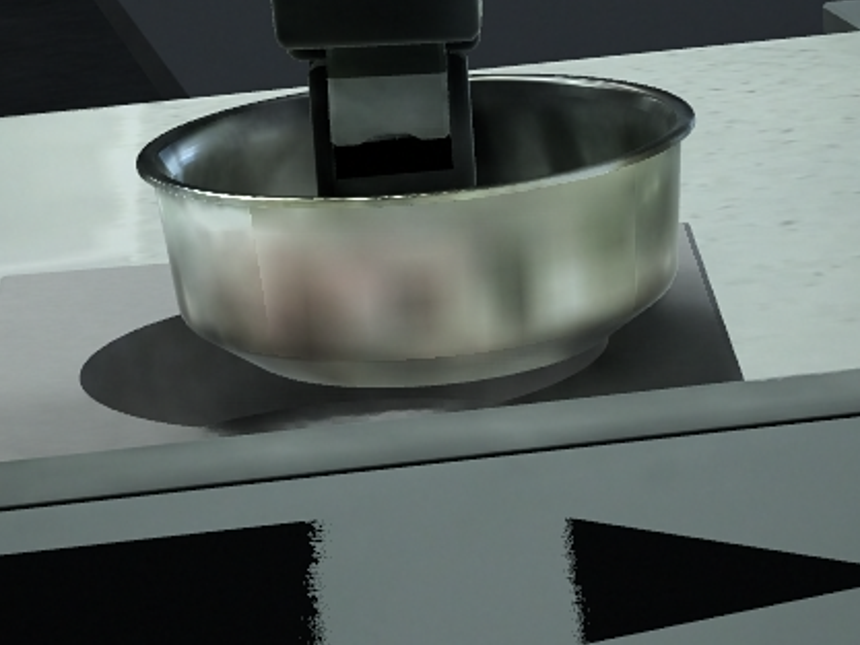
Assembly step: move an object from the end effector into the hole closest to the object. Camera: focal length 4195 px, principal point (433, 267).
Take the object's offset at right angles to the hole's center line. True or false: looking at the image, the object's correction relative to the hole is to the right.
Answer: False

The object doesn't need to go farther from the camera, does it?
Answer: No, it doesn't.

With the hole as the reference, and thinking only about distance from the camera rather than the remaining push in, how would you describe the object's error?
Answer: Further from the camera than the target
